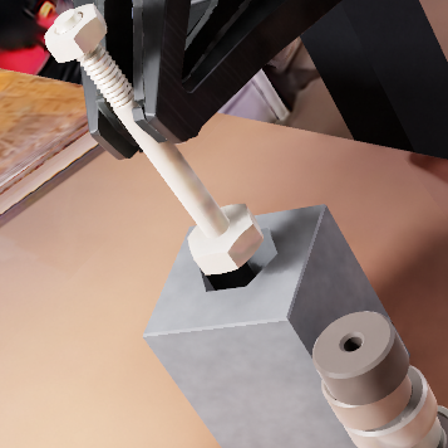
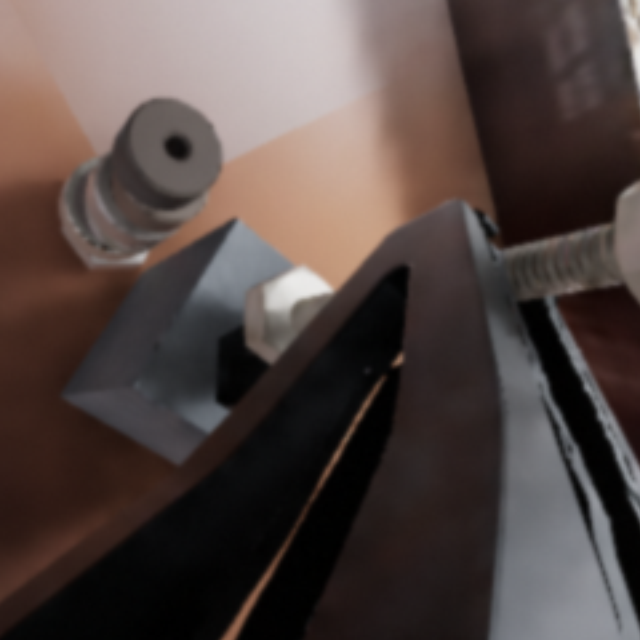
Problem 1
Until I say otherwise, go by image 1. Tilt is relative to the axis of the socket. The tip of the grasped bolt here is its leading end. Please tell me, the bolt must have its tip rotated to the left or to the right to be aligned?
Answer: To the left.

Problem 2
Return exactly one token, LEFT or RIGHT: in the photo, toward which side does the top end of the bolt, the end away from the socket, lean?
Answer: LEFT

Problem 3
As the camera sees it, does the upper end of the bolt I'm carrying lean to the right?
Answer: No

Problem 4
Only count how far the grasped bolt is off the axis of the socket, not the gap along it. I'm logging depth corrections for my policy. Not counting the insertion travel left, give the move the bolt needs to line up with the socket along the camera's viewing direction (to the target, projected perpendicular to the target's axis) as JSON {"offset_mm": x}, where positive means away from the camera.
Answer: {"offset_mm": 7.7}

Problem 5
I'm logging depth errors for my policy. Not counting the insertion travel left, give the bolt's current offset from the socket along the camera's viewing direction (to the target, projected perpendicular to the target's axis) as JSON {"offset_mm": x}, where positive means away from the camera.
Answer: {"offset_mm": -7.7}
